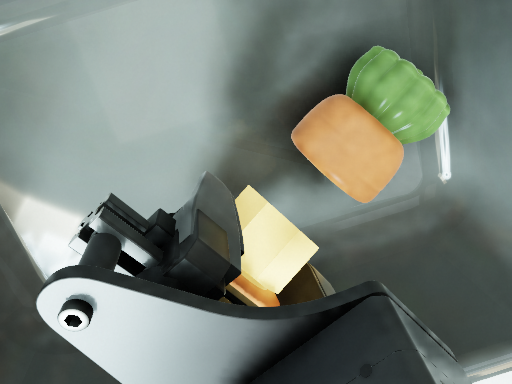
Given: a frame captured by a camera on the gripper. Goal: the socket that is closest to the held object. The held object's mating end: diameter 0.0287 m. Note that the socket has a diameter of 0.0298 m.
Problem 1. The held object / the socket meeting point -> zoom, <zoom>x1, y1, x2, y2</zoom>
<zoom>200, 70, 410, 280</zoom>
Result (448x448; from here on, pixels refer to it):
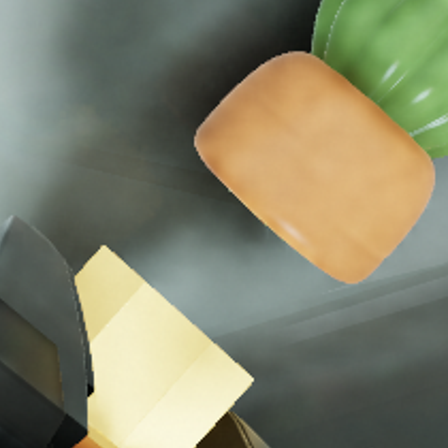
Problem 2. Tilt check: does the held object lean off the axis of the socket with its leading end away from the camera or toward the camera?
away
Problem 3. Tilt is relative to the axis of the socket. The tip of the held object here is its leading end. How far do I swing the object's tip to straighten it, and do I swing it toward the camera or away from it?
14°, toward the camera
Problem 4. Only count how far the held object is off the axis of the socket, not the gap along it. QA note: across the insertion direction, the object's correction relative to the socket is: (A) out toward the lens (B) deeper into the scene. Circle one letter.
B
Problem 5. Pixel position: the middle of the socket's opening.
[270, 214]
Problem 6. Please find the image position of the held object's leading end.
[178, 310]
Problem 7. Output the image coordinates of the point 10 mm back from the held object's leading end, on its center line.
[134, 361]
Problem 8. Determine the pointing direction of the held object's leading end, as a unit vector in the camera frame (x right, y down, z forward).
[0.66, -0.75, 0.00]
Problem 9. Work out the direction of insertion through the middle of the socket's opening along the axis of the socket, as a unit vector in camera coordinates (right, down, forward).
[0.64, -0.73, -0.24]
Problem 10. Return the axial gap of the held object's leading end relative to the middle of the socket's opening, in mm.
18
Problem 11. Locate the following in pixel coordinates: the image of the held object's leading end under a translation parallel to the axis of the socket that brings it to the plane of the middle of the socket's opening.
[260, 221]
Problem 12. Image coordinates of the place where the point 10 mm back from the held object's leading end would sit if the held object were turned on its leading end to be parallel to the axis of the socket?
[135, 358]
